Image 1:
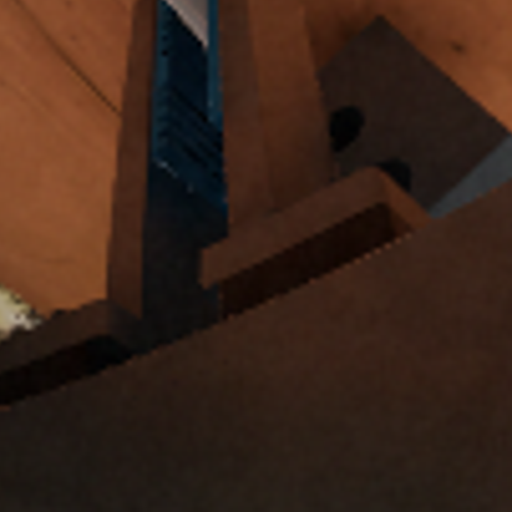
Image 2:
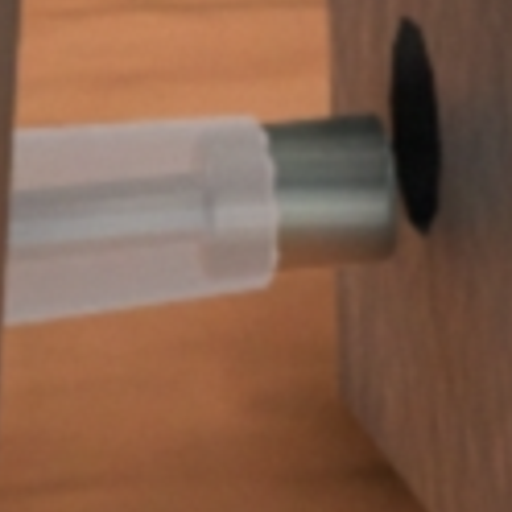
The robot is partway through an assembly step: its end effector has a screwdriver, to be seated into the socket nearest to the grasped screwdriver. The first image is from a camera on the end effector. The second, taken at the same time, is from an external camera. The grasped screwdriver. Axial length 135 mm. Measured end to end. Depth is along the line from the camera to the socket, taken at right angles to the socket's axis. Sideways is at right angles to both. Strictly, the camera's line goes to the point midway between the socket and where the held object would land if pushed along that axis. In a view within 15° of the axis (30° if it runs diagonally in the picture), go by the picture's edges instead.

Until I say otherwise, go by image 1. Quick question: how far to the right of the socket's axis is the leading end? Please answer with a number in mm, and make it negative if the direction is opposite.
-3.4
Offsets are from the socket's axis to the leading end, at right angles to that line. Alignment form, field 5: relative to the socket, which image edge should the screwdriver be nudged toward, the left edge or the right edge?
Right edge
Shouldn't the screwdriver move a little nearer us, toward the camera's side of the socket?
Yes
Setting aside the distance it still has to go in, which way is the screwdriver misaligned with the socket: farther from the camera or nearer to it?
Farther
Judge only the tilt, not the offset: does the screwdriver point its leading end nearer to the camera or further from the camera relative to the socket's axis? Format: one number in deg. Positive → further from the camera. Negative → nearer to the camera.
-1
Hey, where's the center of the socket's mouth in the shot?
(339, 129)
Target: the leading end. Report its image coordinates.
(315, 127)
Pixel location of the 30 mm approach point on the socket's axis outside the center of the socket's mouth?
(254, 45)
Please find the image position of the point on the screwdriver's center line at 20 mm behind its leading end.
(261, 69)
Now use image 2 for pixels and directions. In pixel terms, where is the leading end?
(385, 187)
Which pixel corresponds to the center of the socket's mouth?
(414, 125)
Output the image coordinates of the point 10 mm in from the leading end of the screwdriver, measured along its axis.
(216, 205)
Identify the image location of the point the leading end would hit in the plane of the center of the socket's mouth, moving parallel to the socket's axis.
(430, 183)
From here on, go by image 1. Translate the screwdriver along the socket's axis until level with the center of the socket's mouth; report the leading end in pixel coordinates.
(322, 134)
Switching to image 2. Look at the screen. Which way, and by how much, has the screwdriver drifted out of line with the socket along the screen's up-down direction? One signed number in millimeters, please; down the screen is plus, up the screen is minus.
+3.5 mm
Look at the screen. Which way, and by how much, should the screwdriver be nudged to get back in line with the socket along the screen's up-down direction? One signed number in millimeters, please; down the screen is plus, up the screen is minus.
-3.5 mm
